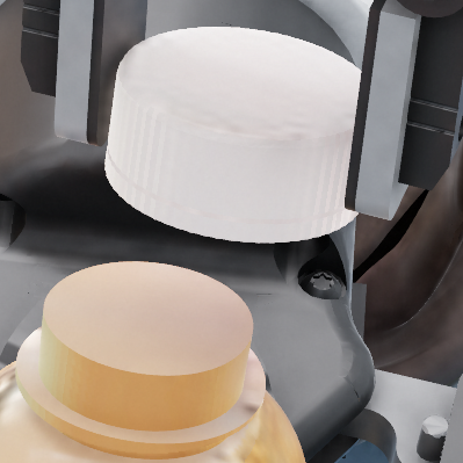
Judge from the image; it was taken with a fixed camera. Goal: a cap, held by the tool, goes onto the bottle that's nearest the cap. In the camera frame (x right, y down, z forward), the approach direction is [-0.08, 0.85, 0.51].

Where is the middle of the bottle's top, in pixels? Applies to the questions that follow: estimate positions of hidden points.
(149, 316)

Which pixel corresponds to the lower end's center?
(234, 182)

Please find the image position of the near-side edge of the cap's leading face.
(227, 241)

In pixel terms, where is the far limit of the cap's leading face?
(240, 126)

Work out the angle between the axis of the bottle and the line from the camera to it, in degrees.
57.9

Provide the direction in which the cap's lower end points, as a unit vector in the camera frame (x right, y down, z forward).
[-0.10, 0.88, 0.46]

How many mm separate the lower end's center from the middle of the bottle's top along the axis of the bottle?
25.1 mm

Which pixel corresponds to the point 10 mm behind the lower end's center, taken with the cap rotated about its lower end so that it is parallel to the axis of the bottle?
(241, 123)

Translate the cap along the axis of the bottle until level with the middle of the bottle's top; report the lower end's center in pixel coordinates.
(215, 324)

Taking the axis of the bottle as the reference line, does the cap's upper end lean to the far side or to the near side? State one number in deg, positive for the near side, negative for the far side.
-3.7

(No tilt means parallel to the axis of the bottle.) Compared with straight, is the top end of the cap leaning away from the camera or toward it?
Away

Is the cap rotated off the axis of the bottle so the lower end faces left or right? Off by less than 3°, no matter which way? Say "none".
none

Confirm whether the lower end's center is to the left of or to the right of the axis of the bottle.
right

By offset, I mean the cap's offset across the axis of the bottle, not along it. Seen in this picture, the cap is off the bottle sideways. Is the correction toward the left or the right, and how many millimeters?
Toward the left, 10.1 mm
